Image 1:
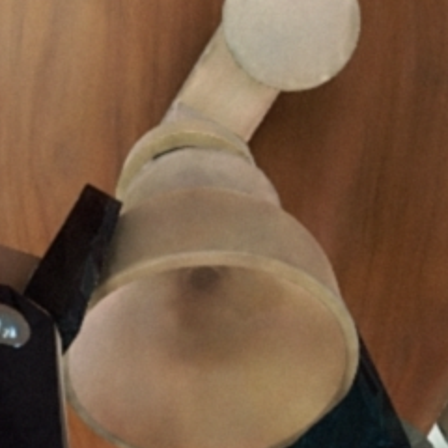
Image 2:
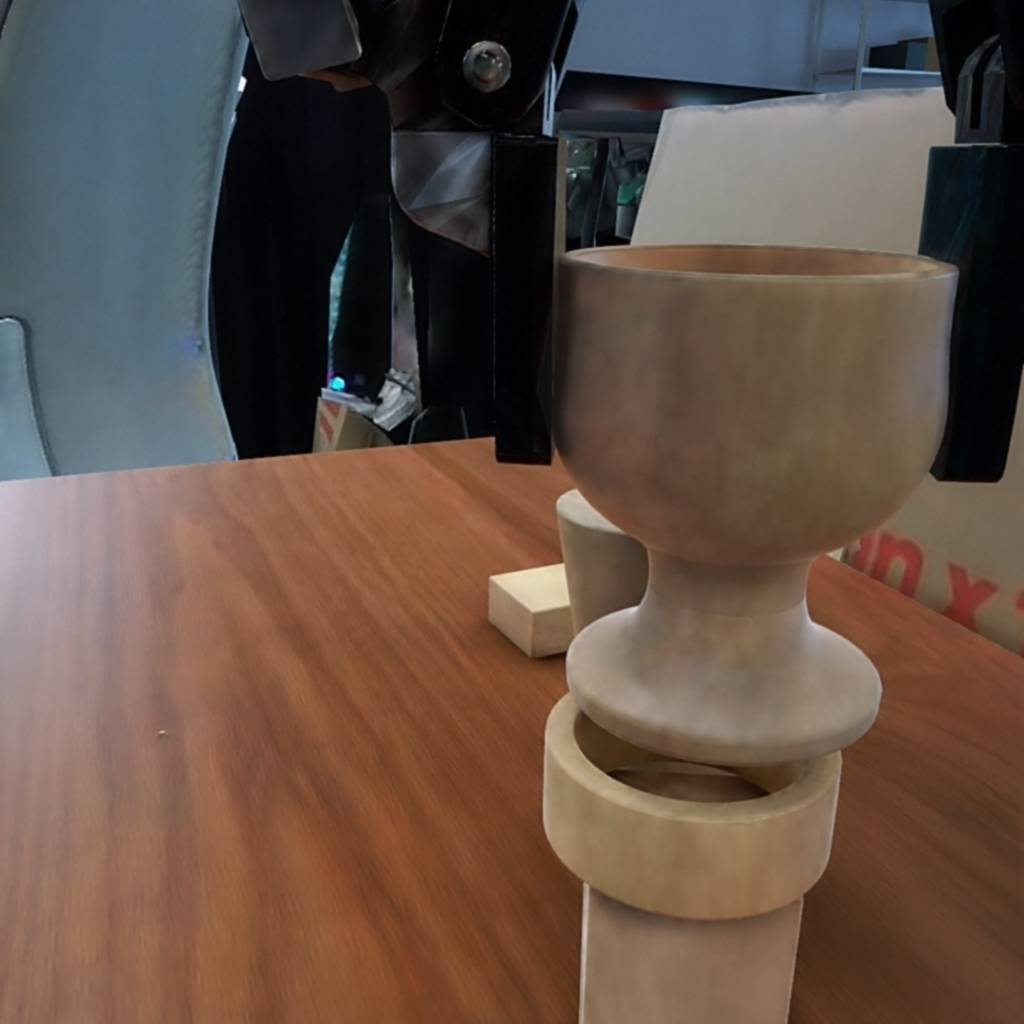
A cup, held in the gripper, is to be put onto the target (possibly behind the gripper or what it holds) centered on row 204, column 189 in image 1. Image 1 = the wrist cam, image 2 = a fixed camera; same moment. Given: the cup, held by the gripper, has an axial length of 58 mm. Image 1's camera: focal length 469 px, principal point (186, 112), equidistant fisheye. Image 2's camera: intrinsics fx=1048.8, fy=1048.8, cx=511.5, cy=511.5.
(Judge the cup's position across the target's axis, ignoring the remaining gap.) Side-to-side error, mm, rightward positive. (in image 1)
2.6 mm
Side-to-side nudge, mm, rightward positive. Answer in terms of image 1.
-2.6 mm
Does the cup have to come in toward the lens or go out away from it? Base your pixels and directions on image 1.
in
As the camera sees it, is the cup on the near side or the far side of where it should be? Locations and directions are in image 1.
the far side
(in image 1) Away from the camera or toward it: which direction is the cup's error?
Away from the camera.
